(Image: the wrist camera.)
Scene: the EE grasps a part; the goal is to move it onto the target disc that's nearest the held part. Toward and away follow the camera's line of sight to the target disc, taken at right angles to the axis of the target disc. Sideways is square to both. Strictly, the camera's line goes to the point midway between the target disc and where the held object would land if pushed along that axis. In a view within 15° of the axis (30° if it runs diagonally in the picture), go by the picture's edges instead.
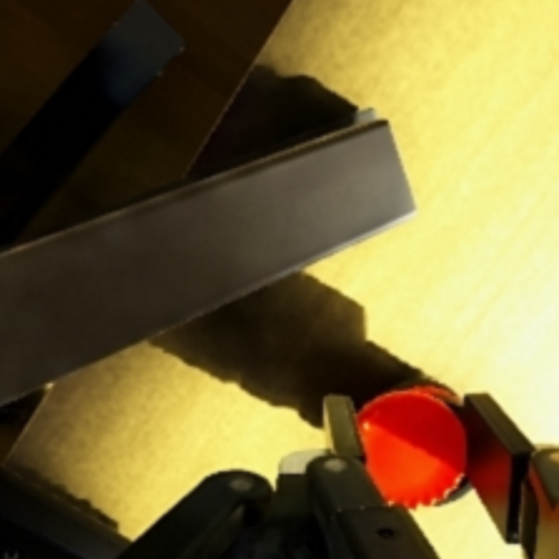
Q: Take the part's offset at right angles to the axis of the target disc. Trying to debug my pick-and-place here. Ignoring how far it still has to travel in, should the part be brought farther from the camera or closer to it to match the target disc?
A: Farther
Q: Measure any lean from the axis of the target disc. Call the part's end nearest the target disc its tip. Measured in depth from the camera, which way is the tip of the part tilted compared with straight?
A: Away from the camera
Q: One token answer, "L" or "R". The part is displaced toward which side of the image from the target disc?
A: L
